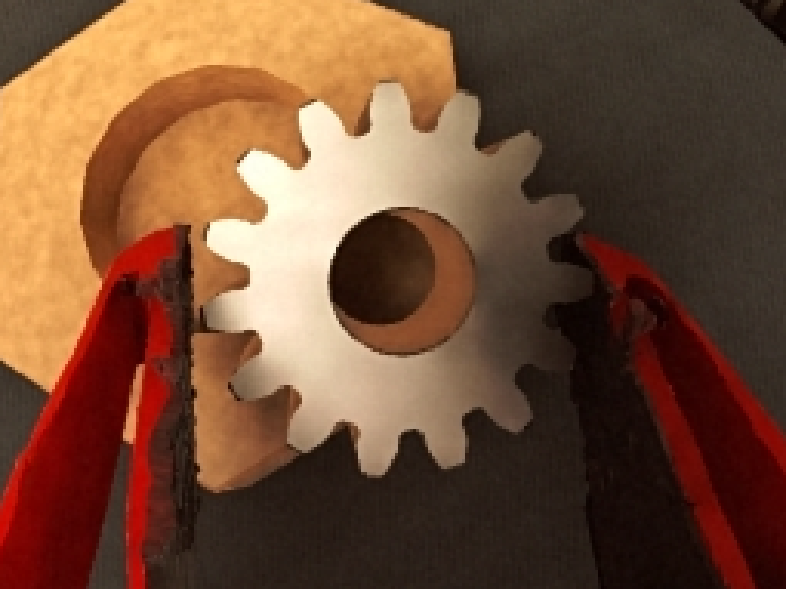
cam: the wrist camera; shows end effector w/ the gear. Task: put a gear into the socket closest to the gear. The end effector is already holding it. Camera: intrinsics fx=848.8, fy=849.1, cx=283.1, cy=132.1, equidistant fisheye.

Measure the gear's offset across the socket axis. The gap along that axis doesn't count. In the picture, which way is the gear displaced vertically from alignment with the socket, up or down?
Down
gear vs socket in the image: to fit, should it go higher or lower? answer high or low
high
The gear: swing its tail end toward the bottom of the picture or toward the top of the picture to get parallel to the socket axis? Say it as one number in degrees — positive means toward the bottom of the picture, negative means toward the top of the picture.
-14
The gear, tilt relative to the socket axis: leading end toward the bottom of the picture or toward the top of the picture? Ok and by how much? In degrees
Up, 14°
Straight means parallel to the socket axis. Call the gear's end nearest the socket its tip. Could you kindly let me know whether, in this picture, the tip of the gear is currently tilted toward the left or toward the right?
The tip is tilted toward the left.
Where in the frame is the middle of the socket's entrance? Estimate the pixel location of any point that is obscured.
(208, 193)
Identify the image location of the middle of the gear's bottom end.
(379, 269)
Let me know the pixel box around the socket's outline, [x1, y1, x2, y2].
[81, 64, 349, 333]
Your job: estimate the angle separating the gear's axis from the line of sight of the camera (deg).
6°
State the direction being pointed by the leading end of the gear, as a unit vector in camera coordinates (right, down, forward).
[0.02, 0.11, 0.99]
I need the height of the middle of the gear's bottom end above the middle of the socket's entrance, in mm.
8 mm
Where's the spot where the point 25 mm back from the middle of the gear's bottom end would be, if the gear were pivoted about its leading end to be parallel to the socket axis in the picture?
(356, 225)
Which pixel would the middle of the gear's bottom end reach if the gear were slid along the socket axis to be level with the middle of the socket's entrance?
(385, 279)
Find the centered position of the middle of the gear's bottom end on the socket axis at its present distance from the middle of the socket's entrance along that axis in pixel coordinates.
(192, 178)
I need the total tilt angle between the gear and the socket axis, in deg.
17°
